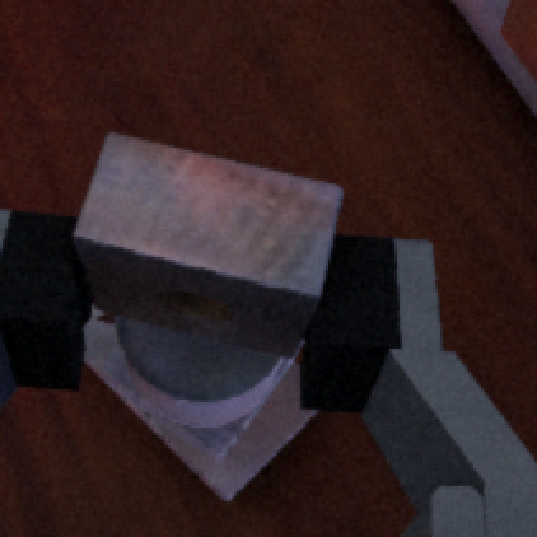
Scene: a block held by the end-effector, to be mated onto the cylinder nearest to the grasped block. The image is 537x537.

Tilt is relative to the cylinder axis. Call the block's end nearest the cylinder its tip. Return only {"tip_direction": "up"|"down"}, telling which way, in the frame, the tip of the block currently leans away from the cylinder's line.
{"tip_direction": "down"}
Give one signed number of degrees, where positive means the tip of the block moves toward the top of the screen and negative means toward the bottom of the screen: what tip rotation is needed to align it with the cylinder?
2
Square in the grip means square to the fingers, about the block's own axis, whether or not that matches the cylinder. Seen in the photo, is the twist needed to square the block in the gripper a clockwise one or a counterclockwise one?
It's a counterclockwise twist.
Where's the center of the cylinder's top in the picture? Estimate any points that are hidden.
x=204, y=315
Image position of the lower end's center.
x=205, y=289
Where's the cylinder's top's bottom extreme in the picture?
x=205, y=404
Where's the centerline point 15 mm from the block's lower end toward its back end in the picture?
x=207, y=253
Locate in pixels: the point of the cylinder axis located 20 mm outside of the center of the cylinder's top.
x=205, y=280
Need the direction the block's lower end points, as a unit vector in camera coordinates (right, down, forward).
[0.02, 0.46, 0.89]
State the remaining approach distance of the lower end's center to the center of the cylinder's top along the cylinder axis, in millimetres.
Unclear when looking along the axis: about 11 to 27 mm. A side view would settle it.
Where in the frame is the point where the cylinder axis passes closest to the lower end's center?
x=205, y=286
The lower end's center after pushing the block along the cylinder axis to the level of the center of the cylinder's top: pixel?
x=204, y=318
